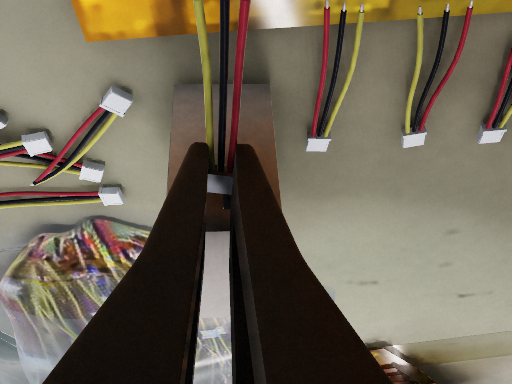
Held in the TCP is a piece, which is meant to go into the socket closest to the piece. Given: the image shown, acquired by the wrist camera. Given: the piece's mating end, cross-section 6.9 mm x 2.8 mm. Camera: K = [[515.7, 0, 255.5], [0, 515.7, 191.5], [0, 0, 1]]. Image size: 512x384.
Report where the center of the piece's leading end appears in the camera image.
(219, 189)

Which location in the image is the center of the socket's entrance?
(242, 200)

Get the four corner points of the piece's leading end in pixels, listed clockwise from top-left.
(205, 182), (234, 185), (233, 196), (203, 192)

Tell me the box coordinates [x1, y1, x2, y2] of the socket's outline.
[222, 191, 263, 209]

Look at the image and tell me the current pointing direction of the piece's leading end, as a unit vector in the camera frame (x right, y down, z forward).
[-0.10, 0.60, 0.80]

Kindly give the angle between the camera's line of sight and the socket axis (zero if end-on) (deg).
36°

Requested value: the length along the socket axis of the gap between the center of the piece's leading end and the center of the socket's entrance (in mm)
5.9 mm

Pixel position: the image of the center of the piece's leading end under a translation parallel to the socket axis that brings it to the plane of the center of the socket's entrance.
(219, 205)

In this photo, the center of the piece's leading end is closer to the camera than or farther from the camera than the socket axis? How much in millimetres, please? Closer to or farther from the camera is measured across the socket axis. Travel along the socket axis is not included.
closer, 1.4 mm

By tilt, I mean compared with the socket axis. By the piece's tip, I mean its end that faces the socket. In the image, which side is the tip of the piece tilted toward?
Left

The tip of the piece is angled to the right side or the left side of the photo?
It is angled to the left side.

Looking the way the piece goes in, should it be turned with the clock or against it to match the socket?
Against it

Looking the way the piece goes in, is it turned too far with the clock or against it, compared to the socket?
With it

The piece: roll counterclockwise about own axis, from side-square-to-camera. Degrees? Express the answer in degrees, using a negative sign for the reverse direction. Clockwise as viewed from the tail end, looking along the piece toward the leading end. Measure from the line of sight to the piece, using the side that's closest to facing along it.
-3
